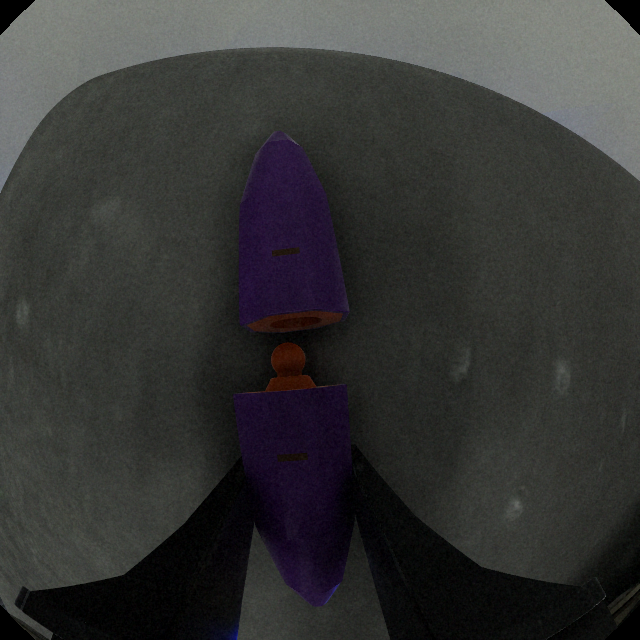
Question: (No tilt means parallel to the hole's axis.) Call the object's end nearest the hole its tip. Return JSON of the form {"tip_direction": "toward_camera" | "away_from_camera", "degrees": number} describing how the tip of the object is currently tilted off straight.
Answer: {"tip_direction": "away_from_camera", "degrees": 2}
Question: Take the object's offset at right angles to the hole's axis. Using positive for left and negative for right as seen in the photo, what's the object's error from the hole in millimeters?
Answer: +3.6 mm
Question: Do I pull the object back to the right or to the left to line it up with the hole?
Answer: right
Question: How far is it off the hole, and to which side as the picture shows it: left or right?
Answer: 3.6 mm to the left
